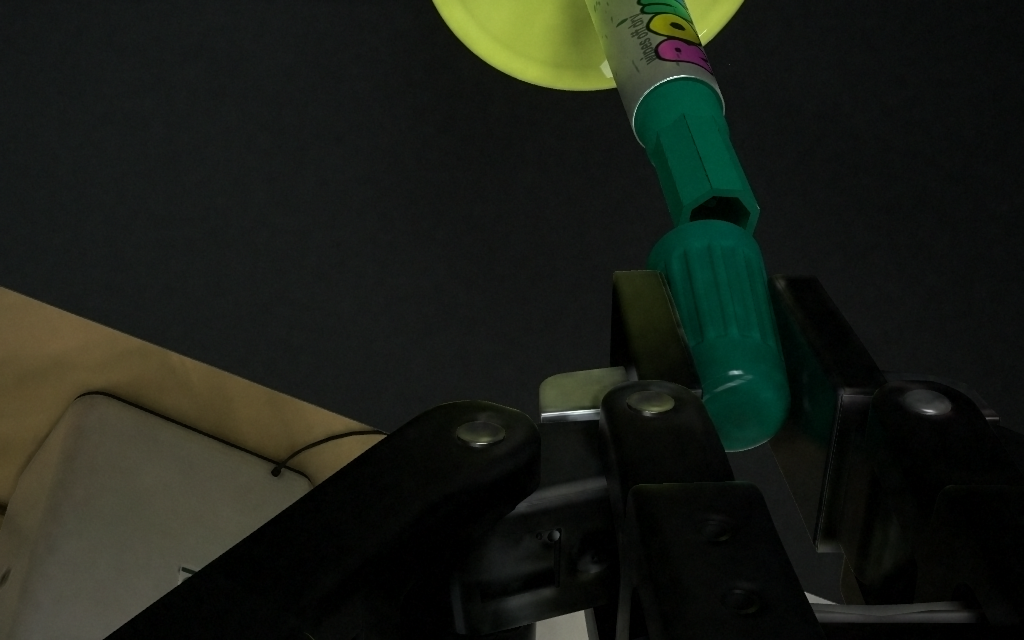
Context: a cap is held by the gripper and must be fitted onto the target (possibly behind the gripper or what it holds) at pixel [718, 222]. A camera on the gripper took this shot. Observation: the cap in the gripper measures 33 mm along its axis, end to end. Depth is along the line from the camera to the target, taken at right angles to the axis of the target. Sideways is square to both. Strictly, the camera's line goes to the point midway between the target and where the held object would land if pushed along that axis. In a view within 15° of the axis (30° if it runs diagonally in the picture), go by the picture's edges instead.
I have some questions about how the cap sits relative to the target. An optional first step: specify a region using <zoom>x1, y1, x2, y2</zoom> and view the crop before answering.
<zoom>490, 160, 870, 540</zoom>
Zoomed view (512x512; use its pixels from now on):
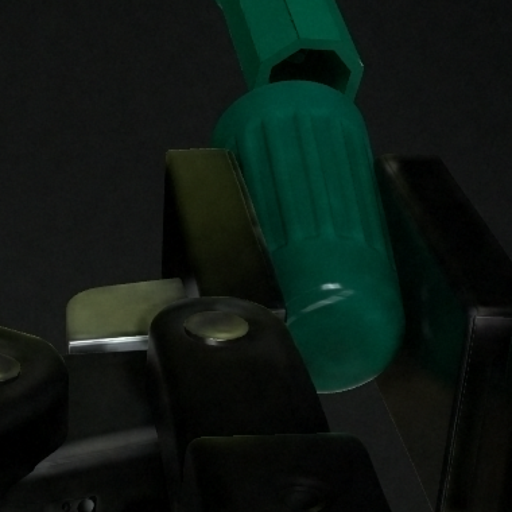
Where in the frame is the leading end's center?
x=286, y=144
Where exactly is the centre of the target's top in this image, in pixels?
x=307, y=83
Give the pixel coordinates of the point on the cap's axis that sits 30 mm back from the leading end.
x=325, y=329
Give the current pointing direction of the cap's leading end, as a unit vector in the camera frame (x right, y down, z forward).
[0.00, -0.62, 0.78]
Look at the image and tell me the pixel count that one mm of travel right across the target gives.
8.9
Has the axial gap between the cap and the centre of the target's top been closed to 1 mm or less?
No
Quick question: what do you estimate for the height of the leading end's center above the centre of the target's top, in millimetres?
9.5 mm
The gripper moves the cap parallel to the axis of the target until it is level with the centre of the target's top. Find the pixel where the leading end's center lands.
x=269, y=93
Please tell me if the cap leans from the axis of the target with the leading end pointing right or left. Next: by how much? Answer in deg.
Right, 4 deg
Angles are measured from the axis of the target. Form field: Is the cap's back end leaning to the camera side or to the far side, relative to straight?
The back end leans 4° to the camera side.
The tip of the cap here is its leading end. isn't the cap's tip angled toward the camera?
no
